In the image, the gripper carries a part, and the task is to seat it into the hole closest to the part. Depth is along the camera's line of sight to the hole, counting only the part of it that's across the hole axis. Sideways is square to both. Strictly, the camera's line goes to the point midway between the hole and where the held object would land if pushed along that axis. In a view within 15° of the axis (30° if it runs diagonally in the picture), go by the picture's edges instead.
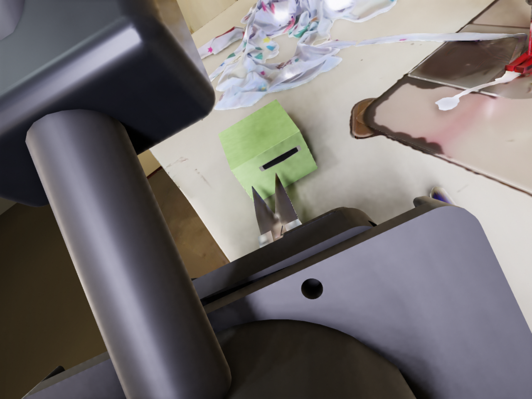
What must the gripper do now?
Swing the part's back end 5° right and 7° closer to the camera, pivoting on its leading end. Move the part 1.5 cm right and 0.1 cm closer to the camera. Then guide it straight in.
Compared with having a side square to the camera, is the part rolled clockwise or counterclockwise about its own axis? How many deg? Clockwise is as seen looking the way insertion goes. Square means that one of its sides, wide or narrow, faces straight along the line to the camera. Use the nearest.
counterclockwise, 12°
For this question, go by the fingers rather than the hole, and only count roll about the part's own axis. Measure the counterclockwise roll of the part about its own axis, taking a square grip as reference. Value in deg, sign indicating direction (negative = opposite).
0
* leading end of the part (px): (264, 179)
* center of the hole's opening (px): (280, 158)
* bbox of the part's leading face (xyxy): [251, 172, 277, 186]
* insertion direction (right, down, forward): [-0.26, -0.59, 0.76]
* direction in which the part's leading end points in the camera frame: [-0.22, -0.70, 0.68]
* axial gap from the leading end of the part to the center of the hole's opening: 0.9 cm
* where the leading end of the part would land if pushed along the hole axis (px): (260, 171)
